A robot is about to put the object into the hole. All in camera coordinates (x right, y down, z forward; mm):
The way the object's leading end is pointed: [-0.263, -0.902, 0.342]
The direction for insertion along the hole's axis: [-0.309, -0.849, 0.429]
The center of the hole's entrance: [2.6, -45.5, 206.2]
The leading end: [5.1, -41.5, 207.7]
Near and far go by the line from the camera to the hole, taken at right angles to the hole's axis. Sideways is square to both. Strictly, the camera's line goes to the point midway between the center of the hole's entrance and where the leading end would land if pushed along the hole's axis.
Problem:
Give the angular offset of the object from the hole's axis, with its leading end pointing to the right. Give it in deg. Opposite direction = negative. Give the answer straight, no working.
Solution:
4

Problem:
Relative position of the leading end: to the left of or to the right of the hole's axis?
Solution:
Right

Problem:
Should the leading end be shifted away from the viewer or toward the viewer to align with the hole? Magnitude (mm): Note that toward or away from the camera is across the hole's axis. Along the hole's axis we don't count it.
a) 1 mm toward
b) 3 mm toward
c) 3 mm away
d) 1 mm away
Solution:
b

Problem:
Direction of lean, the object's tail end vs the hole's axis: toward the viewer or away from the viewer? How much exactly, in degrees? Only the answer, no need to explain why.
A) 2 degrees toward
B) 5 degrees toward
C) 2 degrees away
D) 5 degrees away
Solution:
D
